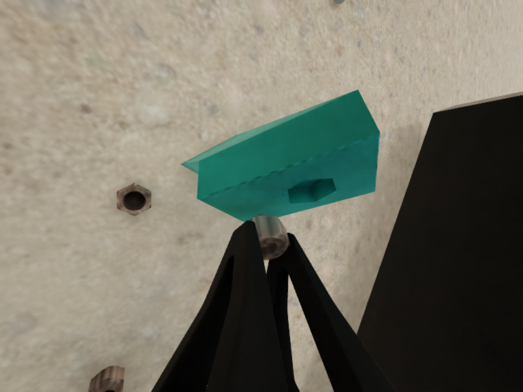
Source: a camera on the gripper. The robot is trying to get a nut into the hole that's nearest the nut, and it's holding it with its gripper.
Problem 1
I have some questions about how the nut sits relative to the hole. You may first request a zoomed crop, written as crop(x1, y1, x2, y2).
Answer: crop(180, 100, 400, 320)
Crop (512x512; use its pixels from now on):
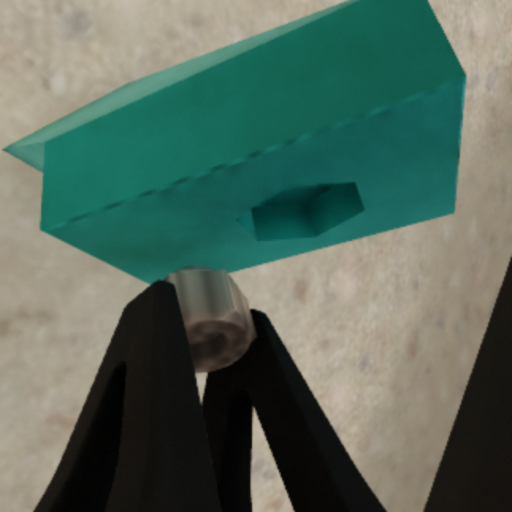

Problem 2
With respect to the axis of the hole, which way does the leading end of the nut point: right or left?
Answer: Left
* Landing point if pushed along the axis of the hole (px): (187, 240)
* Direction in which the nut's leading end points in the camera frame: [-0.12, -0.67, 0.73]

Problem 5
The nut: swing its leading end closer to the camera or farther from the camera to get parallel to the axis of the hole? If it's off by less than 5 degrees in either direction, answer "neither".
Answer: Closer

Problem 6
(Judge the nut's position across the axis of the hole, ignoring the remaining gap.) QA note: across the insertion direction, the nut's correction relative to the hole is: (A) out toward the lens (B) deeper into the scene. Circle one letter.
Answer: A
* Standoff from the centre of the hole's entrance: 11 mm
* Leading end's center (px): (192, 285)

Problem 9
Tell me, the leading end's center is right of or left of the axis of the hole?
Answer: Left

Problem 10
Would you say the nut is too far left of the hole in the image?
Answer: Yes
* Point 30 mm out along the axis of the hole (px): (335, 358)
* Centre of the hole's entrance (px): (301, 214)
